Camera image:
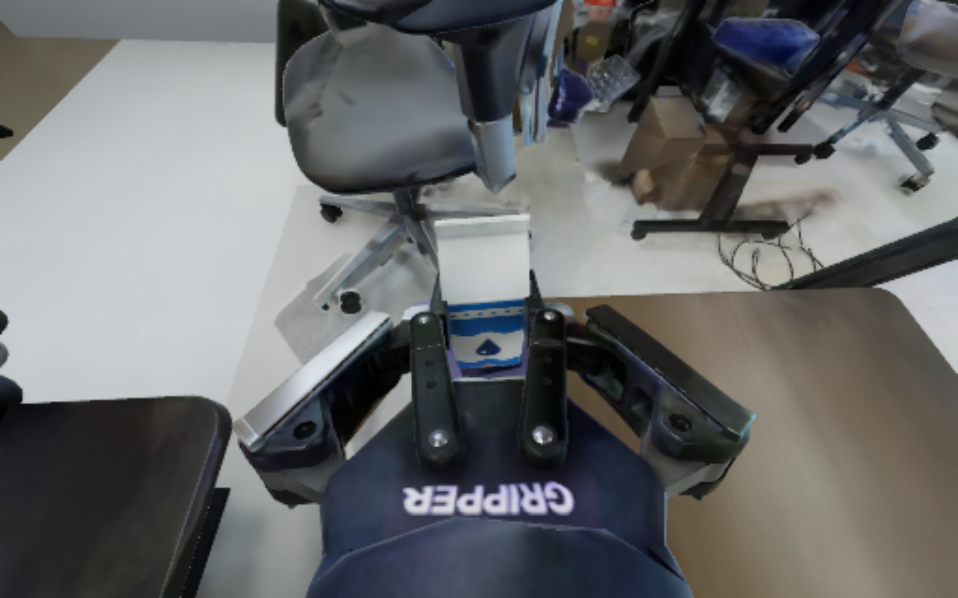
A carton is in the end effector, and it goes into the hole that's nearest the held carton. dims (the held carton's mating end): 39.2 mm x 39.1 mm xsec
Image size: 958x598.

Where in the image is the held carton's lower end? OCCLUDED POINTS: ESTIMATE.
(487, 340)

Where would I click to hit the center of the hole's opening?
(486, 344)

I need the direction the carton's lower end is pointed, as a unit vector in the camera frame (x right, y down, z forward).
[0.04, 0.55, 0.84]

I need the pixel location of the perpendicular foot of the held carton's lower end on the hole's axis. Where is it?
(487, 337)

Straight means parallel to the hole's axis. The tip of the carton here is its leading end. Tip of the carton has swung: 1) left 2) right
2

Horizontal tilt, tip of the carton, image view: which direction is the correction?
Left

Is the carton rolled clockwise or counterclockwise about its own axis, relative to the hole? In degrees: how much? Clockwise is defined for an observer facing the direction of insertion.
Clockwise, 8°

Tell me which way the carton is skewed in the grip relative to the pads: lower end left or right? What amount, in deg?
0°

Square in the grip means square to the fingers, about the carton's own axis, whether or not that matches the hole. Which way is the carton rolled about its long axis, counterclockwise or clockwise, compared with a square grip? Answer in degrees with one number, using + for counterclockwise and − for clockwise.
+3

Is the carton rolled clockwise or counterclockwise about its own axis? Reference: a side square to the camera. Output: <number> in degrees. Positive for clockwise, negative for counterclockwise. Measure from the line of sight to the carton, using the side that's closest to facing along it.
-2

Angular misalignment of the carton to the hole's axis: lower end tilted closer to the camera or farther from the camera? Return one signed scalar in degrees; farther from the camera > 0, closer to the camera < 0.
-3

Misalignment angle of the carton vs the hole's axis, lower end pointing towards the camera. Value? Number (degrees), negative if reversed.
+3
